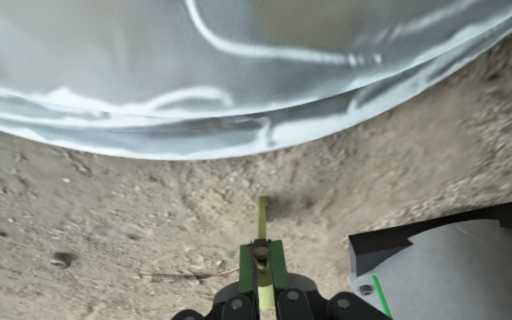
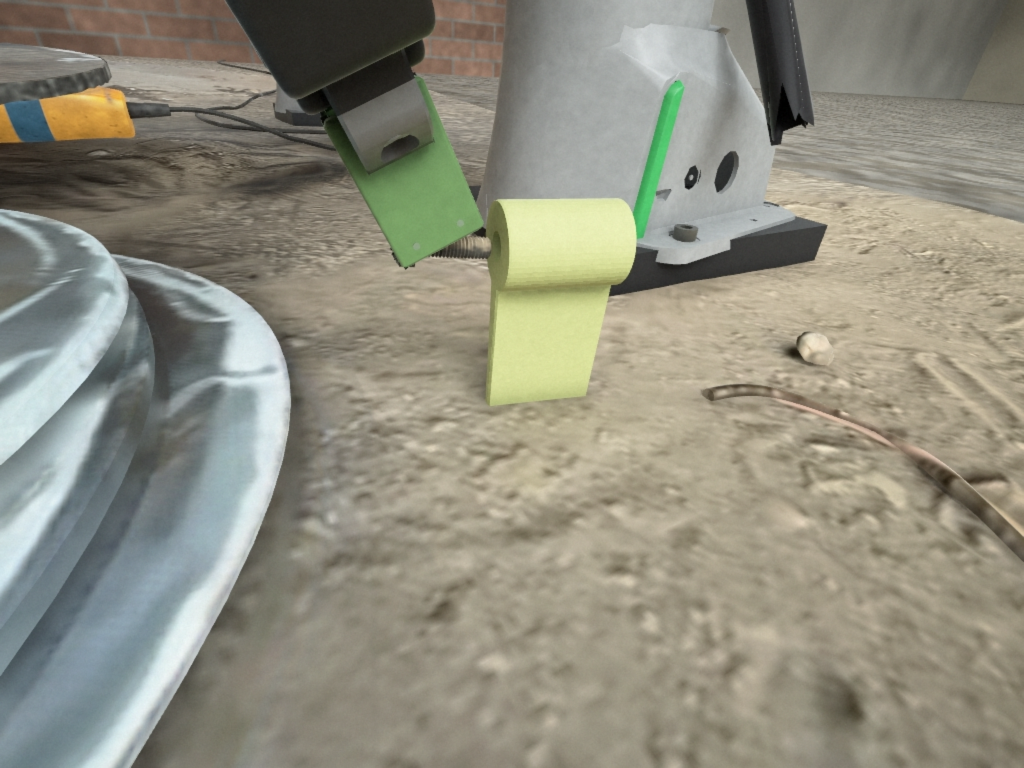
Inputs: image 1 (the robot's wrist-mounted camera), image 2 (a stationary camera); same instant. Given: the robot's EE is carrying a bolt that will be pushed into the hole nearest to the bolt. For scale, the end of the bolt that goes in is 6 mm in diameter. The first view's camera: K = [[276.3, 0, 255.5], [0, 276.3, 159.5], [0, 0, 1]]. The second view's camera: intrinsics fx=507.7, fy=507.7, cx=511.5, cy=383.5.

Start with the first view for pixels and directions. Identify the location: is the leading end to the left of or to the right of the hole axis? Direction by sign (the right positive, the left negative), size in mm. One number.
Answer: 0.1

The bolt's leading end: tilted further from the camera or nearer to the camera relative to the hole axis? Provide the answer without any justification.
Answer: Further

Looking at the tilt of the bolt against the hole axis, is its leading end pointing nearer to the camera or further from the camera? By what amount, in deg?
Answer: 5° further

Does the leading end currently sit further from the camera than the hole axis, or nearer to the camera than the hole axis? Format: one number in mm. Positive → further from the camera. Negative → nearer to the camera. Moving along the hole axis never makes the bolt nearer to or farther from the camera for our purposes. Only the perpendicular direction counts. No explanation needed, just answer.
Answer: 0.4
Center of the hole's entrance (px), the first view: [262, 266]
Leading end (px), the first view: [262, 264]
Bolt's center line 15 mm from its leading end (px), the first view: [261, 254]
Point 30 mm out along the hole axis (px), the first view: [260, 241]
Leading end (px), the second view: [488, 248]
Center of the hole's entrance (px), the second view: [496, 246]
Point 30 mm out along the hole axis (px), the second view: [385, 250]
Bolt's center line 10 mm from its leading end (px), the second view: [453, 246]
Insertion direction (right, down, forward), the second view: [0.95, -0.11, 0.28]
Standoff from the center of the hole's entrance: 2.2 mm
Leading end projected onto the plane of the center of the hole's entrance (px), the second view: [496, 248]
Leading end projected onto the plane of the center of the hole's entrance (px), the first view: [262, 266]

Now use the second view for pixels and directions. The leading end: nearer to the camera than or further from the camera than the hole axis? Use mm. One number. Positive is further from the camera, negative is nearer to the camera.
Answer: 0.2

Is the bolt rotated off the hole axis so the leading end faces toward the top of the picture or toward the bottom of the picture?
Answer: Down

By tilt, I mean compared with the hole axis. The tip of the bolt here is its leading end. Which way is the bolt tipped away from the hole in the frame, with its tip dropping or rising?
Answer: dropping
